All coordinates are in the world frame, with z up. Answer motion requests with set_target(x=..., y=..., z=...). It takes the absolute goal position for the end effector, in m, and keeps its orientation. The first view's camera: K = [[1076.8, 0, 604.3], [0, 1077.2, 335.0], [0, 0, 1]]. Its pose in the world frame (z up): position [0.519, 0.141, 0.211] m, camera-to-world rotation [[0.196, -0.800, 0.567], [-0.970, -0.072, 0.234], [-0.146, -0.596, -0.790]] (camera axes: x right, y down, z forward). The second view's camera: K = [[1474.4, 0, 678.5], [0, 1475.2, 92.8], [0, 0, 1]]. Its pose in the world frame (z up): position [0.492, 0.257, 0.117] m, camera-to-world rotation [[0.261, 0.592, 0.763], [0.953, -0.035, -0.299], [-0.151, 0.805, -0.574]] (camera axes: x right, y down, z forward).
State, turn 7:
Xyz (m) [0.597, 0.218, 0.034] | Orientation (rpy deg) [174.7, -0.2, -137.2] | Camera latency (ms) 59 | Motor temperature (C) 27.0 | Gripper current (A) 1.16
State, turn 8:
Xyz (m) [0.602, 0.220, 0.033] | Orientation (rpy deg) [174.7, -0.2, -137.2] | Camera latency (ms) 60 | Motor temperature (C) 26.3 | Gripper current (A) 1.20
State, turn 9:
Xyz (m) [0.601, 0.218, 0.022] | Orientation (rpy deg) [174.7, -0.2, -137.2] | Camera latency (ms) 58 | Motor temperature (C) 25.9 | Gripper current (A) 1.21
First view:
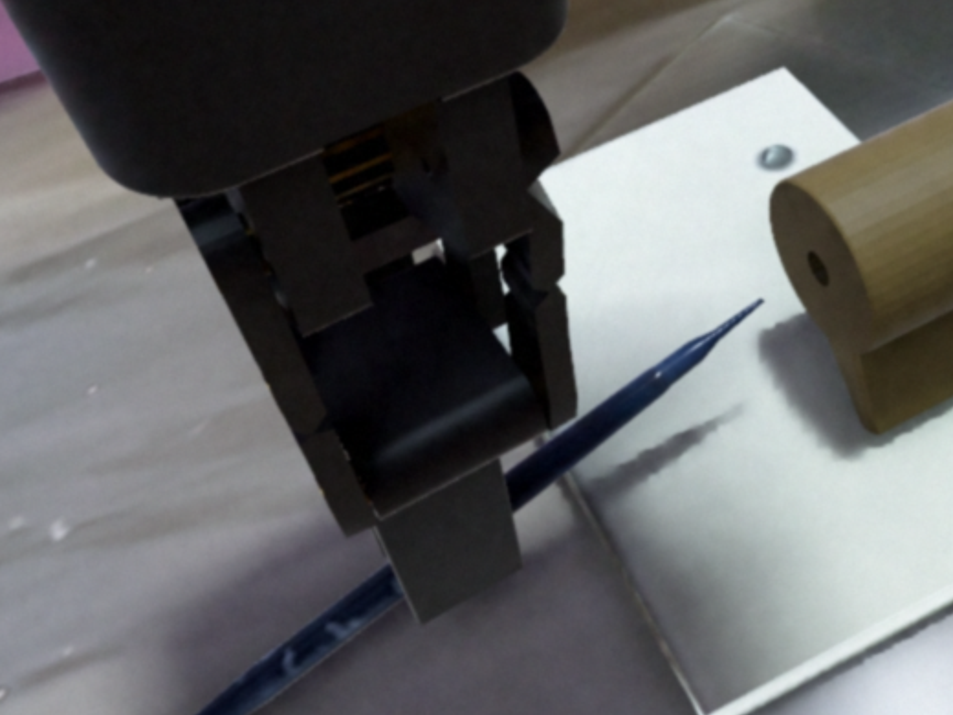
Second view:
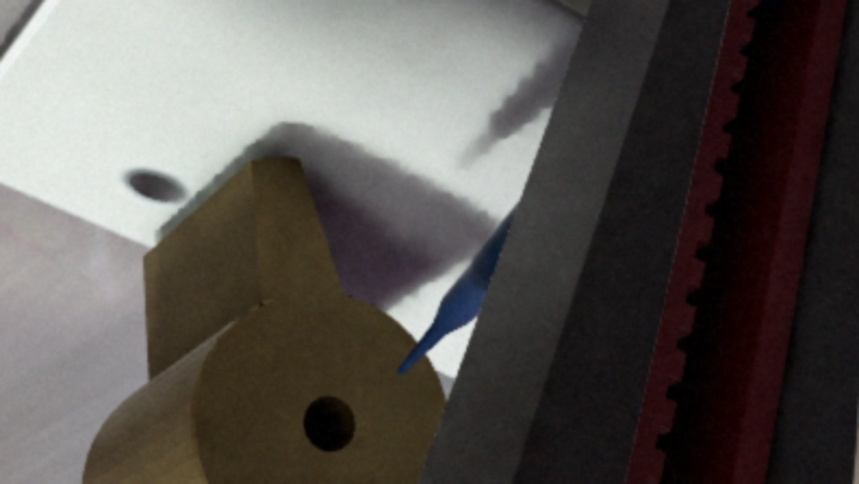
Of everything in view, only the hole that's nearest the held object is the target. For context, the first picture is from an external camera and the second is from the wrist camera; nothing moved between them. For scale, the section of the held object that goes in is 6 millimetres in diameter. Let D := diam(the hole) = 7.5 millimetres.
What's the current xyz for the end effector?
[0.601, 0.218, 0.022]

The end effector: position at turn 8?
[0.602, 0.220, 0.033]

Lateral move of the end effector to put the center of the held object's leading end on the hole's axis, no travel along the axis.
set_target(x=0.598, y=0.216, z=0.028)

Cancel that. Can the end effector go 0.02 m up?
set_target(x=0.601, y=0.218, z=0.042)

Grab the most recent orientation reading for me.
[174.7, -0.2, -137.2]
